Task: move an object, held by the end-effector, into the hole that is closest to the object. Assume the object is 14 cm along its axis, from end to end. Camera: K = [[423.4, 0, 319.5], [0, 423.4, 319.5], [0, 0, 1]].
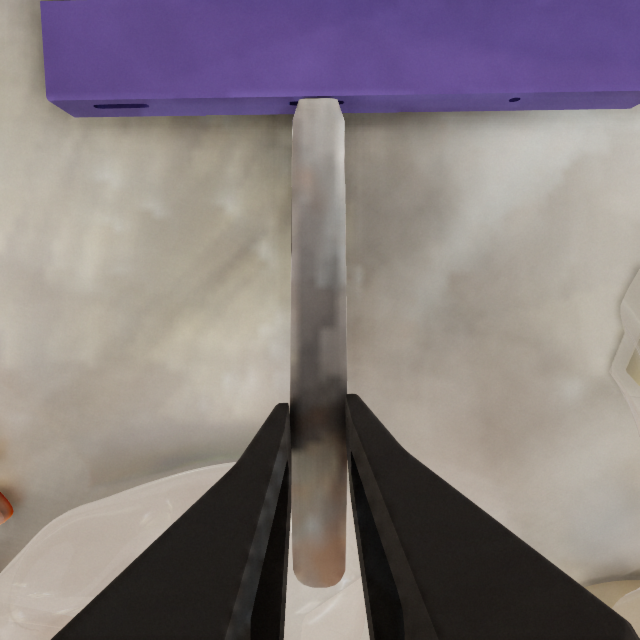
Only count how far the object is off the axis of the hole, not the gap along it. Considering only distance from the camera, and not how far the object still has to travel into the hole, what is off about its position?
It is too close to the camera
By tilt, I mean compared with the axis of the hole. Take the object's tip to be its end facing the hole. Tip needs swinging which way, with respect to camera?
Away from the camera.
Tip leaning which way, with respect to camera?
Toward the camera.
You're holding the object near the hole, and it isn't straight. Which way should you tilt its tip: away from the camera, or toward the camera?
away
